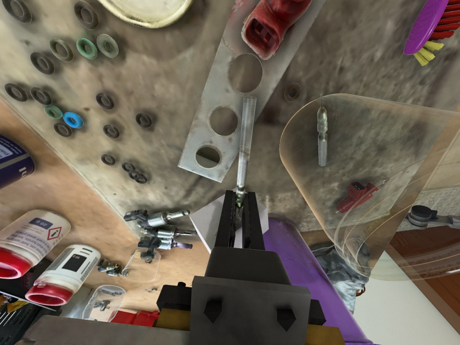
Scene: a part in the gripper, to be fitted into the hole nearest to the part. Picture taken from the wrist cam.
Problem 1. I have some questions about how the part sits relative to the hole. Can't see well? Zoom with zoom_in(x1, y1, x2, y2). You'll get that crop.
zoom_in(180, 170, 280, 270)
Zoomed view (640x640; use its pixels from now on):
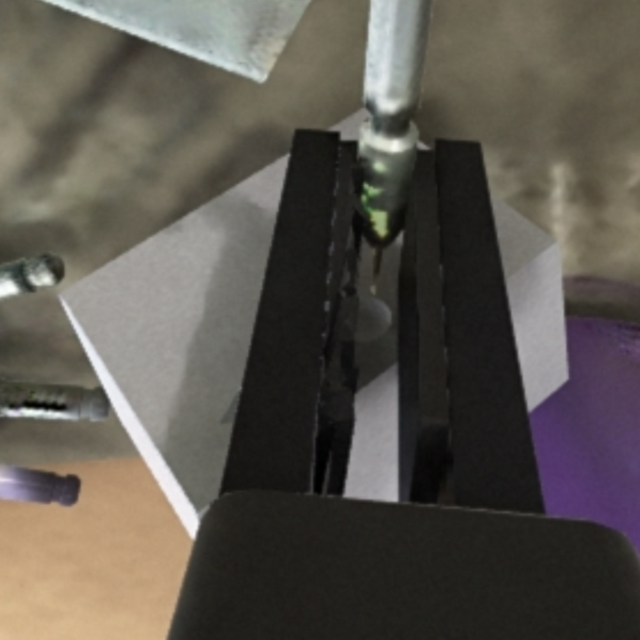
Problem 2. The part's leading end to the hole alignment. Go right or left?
Left
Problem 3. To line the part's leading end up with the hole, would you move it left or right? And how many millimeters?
Left, 2.1 mm
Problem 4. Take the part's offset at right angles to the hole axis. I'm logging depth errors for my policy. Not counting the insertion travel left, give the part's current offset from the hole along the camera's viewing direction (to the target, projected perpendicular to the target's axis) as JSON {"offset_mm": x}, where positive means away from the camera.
{"offset_mm": 1.7}
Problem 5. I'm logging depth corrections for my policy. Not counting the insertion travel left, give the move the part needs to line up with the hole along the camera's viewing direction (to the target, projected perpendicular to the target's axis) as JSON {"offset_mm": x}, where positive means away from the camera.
{"offset_mm": -1.7}
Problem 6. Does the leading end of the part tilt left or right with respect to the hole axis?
Left
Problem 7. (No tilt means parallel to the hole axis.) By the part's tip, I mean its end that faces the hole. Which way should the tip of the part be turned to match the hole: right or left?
Right
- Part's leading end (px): (373, 294)
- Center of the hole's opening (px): (365, 319)
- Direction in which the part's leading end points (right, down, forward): [-0.04, 0.83, 0.56]
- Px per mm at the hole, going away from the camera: 5.3
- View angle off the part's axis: 40°
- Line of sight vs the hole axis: 39°
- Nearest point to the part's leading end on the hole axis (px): (362, 306)
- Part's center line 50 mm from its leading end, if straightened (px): (313, 30)
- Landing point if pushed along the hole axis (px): (376, 307)
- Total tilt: 13°
